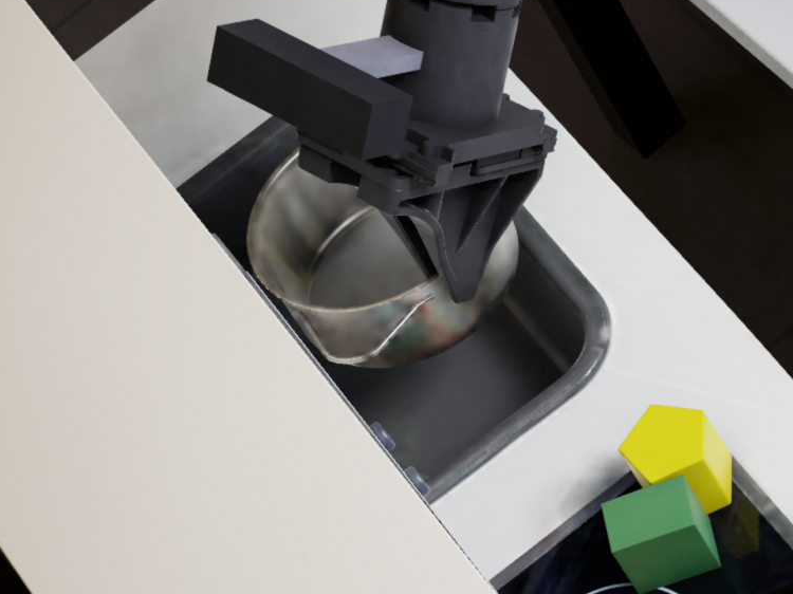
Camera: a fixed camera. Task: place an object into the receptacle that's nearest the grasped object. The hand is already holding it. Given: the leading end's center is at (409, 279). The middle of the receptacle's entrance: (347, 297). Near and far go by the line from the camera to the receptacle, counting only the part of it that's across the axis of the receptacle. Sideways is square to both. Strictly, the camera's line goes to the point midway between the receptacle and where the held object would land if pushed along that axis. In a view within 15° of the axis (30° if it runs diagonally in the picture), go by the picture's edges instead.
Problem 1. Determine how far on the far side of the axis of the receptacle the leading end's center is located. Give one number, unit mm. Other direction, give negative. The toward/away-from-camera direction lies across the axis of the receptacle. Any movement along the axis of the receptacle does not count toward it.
-18.0
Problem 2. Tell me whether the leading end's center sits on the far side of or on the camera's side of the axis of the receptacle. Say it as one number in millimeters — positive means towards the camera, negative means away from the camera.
18.0
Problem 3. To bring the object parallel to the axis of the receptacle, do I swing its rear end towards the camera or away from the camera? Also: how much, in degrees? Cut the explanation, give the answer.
Towards, 5°
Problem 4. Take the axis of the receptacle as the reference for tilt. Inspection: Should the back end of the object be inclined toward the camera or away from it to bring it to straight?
The back end should be inclined 5° toward the camera.
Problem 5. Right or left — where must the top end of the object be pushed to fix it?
It must be pushed to the left.
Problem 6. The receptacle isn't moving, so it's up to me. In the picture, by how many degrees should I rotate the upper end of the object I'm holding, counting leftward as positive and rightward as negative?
4°
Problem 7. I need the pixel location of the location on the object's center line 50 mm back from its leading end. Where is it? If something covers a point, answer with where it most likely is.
(372, 210)
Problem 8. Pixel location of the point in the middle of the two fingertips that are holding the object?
(454, 296)
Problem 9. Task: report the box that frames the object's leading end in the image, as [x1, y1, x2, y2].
[302, 191, 518, 369]
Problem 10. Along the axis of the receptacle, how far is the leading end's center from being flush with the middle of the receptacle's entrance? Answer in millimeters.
7.4 mm
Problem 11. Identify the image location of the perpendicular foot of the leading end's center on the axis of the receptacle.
(341, 289)
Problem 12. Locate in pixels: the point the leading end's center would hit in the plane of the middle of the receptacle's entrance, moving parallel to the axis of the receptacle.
(415, 287)
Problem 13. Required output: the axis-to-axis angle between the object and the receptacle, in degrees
6°
